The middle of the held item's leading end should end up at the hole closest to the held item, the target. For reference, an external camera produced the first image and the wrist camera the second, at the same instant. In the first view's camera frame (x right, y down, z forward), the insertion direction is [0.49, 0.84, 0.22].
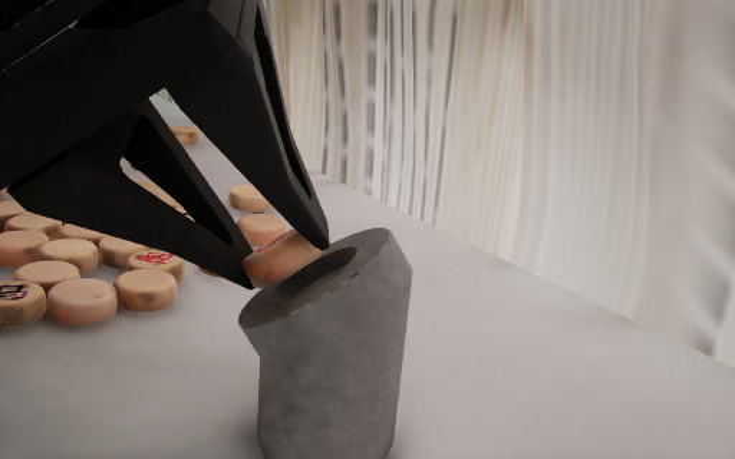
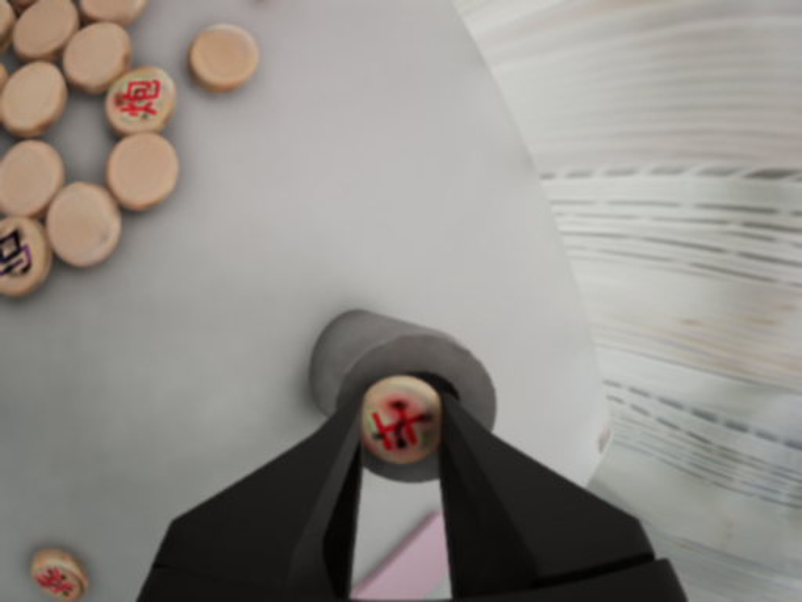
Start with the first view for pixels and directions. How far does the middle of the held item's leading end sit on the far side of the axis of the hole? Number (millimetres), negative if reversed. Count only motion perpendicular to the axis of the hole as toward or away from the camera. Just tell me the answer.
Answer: 3
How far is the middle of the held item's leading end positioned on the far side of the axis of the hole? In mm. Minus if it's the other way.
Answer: 3
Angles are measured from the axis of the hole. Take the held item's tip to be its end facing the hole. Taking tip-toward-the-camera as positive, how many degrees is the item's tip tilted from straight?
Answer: 6 degrees
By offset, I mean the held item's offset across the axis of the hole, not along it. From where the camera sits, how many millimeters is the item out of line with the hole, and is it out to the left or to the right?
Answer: 5 mm, to the left
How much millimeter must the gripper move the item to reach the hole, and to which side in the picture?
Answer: 5 mm to the right
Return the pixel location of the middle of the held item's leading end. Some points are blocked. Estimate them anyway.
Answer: [293, 268]
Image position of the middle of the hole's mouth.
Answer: [313, 274]
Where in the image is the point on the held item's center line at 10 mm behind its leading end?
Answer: [276, 241]
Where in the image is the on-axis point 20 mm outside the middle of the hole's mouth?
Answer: [280, 219]
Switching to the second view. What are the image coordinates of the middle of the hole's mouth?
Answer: [416, 415]
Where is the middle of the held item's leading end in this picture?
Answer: [401, 414]
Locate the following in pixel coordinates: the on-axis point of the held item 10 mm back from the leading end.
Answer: [401, 424]
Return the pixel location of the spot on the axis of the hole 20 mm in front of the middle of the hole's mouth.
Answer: [422, 442]
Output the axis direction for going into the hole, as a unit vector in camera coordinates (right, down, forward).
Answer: [-0.03, -0.11, 0.99]
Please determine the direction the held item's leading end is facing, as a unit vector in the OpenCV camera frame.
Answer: [-0.01, 0.00, 1.00]
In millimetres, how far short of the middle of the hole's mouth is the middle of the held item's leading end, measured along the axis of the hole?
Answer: 4 mm
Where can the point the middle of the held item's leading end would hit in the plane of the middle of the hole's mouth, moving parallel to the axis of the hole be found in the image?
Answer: [400, 410]
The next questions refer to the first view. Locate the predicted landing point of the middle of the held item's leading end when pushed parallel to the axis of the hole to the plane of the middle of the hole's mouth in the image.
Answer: [299, 279]
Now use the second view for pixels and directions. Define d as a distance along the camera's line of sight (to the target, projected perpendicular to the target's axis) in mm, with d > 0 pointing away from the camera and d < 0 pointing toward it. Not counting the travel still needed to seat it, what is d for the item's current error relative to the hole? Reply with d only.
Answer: -3
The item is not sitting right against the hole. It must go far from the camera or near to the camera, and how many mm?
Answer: Far from the camera, by 3 mm.
